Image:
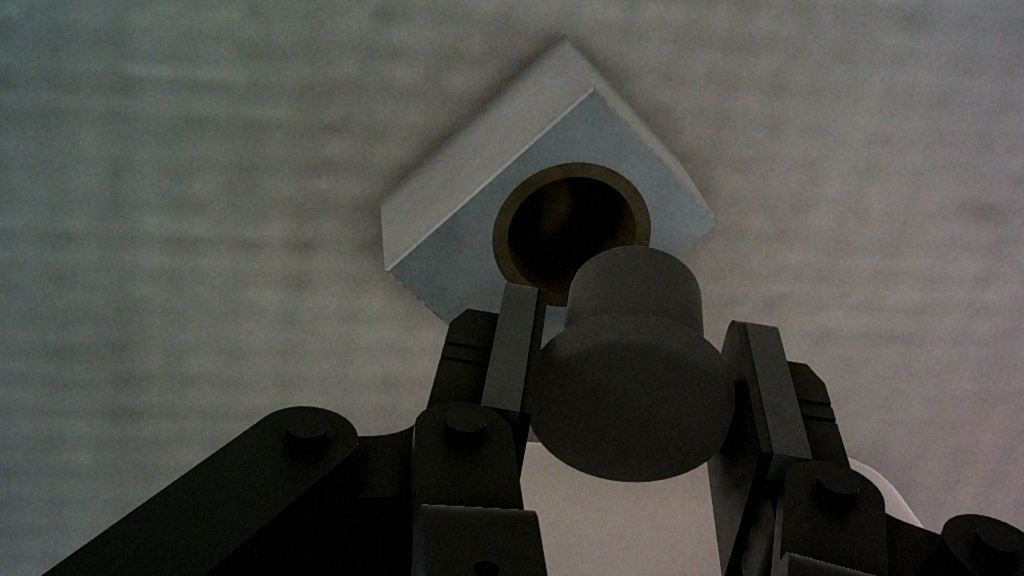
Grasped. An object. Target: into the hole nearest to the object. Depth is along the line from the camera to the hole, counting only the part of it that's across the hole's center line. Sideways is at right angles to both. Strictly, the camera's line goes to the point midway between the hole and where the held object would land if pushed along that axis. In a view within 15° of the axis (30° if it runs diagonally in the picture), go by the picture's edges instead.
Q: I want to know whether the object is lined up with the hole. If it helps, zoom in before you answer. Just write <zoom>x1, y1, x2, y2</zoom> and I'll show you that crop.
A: <zoom>460, 120, 790, 450</zoom>
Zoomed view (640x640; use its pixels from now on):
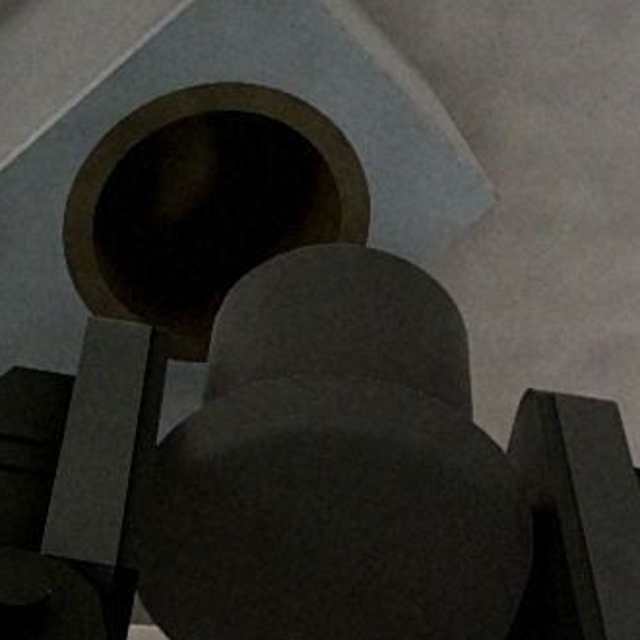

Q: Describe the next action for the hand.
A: Tilt the object's rear end 16° right and 6° closer to the camera, pivoting on its leading end. Move the object 6.2 mm left and 3.0 mm closer to the camera. Then slide it straight in.

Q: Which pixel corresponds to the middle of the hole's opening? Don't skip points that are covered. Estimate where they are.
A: [217, 226]

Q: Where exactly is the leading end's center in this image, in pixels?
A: [339, 336]

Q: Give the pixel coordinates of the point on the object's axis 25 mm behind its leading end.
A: [329, 549]

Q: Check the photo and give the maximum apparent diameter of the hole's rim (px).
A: 253 px

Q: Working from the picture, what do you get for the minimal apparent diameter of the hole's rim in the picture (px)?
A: 222 px

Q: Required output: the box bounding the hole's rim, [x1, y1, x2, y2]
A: [93, 110, 341, 337]

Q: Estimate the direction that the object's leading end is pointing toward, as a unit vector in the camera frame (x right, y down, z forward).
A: [0.11, -0.64, 0.76]

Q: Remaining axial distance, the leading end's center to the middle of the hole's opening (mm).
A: 20.8 mm

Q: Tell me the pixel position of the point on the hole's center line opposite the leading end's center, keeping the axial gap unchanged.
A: [258, 336]

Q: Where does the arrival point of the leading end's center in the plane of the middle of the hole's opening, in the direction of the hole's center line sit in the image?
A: [291, 227]
